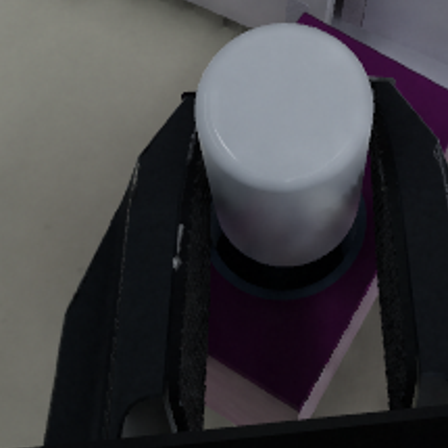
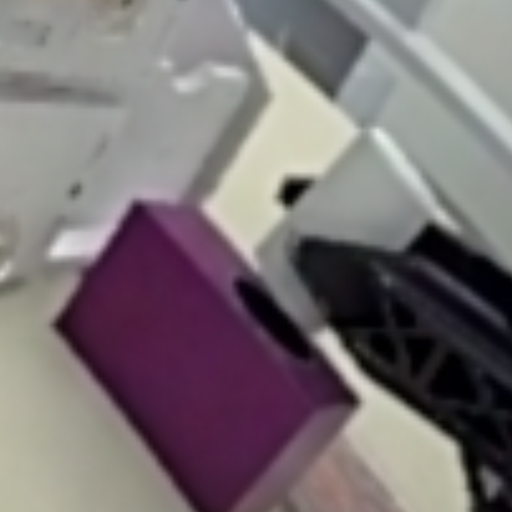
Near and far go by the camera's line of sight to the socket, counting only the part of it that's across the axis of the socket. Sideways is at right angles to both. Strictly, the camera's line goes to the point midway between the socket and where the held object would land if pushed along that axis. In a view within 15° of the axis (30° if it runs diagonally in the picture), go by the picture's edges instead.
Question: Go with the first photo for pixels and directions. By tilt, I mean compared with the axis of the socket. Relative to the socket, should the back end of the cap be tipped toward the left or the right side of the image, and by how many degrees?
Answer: Toward the right side, 2 degrees
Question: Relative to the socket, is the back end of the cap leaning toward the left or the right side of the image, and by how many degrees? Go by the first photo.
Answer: Toward the left side, 2 degrees
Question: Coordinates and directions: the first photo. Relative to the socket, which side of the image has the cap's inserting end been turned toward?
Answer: Right
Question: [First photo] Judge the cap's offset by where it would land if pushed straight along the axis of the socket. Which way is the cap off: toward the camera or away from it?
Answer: Away from the camera, 1 mm.
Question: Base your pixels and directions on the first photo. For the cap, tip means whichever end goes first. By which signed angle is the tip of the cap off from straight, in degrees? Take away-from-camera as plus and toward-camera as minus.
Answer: +7°
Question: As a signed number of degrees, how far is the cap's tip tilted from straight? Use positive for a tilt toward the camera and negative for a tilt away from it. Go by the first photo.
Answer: -7°
